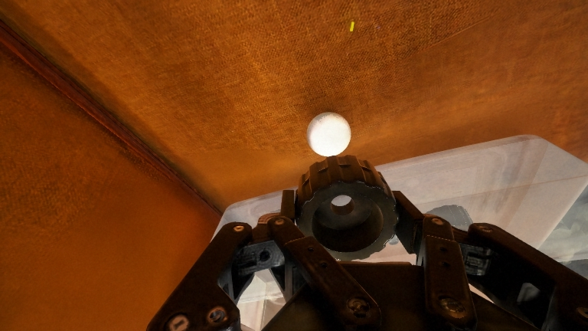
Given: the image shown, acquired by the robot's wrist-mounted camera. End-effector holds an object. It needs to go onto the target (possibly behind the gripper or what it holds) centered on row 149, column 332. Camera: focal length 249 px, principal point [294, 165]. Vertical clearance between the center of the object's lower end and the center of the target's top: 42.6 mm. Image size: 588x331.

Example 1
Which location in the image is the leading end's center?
[340, 195]

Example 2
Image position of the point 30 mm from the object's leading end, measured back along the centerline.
[346, 223]

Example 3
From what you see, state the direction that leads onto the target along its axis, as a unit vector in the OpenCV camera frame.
[-0.07, -0.72, 0.69]

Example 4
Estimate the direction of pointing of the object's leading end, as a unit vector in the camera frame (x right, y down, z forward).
[0.05, -0.40, 0.91]

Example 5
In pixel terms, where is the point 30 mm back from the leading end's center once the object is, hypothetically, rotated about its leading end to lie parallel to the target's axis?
[349, 236]

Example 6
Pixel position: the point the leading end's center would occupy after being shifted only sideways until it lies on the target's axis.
[343, 192]

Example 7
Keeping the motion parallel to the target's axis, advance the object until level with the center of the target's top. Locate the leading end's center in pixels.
[329, 152]

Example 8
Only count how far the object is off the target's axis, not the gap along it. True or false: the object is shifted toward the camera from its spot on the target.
False

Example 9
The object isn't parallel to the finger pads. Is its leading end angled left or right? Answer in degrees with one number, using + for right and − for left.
3

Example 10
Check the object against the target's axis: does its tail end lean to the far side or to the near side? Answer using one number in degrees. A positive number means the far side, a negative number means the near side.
-23

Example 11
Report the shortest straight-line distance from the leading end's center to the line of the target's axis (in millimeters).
4.3 mm
